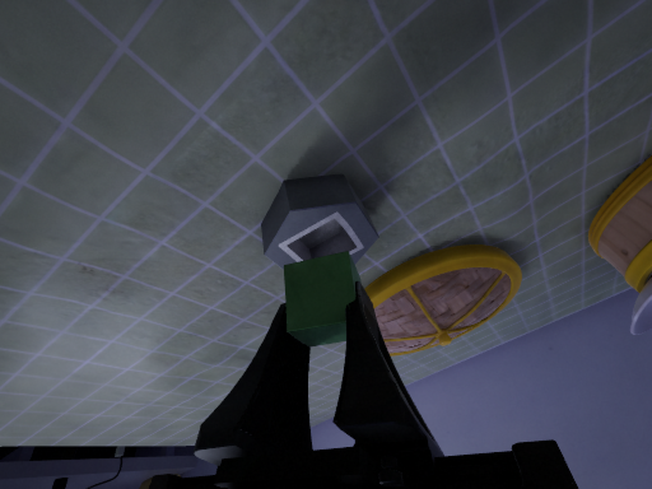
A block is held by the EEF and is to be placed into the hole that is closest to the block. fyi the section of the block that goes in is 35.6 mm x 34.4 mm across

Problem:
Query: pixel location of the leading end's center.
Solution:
[324, 271]

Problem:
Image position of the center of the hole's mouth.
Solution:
[323, 246]

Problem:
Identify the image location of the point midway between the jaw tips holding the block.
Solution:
[330, 306]

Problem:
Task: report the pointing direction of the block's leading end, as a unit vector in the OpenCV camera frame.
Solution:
[-0.09, -0.84, 0.54]

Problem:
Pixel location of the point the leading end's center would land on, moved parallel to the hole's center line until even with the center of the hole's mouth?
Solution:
[312, 227]

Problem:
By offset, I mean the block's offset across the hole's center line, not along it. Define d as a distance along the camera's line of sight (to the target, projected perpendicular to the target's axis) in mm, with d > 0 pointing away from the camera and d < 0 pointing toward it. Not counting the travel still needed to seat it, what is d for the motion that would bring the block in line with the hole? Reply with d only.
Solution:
20

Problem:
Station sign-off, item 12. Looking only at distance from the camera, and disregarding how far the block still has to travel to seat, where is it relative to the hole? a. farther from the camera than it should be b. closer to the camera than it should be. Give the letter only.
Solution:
b

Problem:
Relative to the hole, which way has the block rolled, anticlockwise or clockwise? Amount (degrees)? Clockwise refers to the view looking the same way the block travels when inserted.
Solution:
Clockwise, 11°

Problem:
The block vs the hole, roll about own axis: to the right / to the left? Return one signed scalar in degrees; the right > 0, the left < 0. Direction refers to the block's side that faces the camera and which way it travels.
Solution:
11

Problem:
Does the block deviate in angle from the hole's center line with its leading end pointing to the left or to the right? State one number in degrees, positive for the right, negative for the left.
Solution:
9

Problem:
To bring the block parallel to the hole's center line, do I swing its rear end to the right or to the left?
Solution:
Right

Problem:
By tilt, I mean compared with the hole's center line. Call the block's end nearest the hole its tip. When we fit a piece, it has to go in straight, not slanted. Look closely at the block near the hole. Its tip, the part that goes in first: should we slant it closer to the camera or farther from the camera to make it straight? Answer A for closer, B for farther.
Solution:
B

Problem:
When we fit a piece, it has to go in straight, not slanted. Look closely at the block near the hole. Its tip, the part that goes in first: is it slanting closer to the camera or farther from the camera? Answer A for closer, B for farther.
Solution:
A

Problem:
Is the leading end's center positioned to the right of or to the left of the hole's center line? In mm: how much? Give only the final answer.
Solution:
Left, 4 mm

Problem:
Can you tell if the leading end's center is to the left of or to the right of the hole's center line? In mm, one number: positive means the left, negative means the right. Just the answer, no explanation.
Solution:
4

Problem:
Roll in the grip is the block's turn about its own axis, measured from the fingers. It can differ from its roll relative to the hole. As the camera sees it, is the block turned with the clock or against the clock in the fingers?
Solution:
with

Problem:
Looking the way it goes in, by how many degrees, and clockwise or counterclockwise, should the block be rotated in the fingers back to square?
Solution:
It should be rotated 9° counterclockwise back to square.

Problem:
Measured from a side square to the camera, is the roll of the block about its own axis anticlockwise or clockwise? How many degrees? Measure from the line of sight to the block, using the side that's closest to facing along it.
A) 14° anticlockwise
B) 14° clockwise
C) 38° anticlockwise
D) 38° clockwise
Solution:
A
